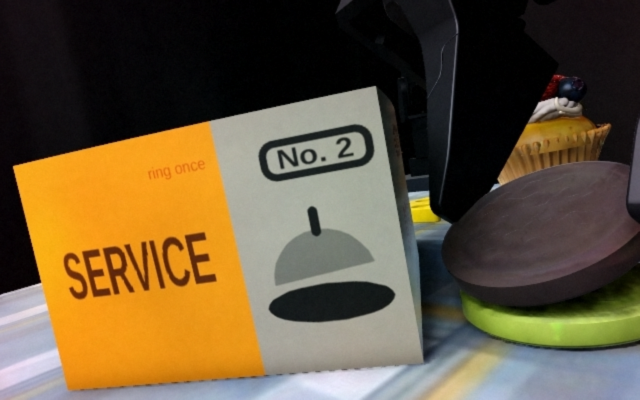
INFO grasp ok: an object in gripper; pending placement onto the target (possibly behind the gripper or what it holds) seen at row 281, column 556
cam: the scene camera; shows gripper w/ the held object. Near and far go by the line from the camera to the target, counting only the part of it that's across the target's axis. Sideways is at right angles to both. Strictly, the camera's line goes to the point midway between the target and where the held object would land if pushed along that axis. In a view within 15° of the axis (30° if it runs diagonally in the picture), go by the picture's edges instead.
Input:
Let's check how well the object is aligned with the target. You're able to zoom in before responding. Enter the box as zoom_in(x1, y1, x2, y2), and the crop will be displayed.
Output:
zoom_in(330, 90, 640, 400)
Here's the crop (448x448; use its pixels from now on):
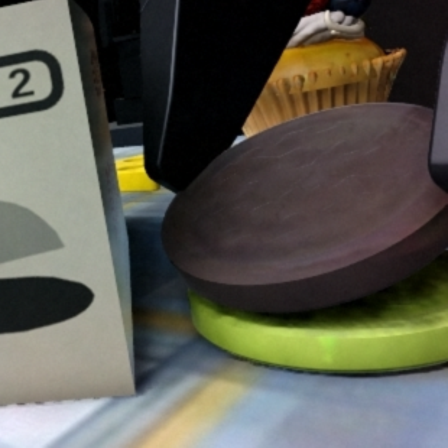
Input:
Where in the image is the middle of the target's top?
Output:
(327, 277)
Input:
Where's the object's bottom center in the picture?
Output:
(310, 214)
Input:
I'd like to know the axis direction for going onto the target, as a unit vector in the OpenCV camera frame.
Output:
[0.18, 0.98, 0.08]
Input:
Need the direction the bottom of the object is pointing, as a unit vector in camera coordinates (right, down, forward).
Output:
[0.53, 0.80, 0.27]
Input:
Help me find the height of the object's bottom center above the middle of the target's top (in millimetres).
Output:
11 mm
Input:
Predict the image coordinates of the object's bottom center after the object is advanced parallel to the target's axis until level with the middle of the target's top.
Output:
(320, 282)
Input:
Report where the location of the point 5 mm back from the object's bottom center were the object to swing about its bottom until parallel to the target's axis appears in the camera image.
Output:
(305, 183)
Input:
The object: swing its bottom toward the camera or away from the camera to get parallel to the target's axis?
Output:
Toward
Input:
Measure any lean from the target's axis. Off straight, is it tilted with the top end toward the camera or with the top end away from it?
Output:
Top toward
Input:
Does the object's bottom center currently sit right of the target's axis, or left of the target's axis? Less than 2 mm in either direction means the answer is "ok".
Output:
ok
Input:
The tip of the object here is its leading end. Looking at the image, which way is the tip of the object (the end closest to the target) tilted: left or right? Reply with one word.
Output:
right
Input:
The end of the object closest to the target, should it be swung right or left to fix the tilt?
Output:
It should be swung left.
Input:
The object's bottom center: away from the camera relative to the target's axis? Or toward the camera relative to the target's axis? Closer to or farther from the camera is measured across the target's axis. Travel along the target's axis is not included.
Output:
Toward
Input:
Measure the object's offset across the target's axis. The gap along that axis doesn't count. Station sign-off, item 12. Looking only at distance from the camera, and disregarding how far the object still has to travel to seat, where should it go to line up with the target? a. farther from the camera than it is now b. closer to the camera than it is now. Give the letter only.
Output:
a
